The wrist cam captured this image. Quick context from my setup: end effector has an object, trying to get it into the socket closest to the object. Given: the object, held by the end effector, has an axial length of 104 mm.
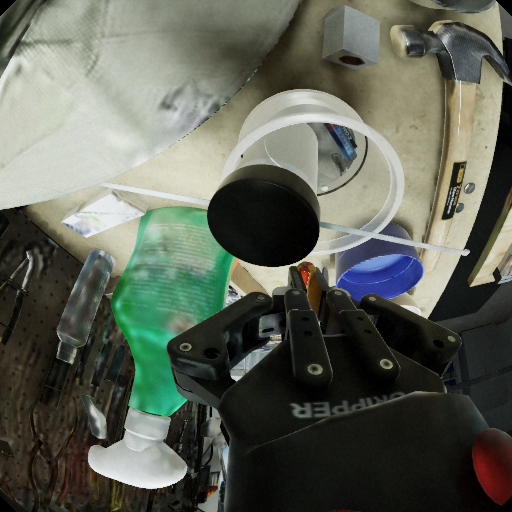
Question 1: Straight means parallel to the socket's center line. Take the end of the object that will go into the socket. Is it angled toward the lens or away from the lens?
Toward the lens
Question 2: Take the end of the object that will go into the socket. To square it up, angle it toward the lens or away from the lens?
Away from the lens
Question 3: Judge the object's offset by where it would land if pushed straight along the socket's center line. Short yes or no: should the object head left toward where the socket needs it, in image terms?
No
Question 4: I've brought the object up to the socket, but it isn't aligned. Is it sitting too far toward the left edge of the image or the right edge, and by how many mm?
The left edge, 7.2 mm
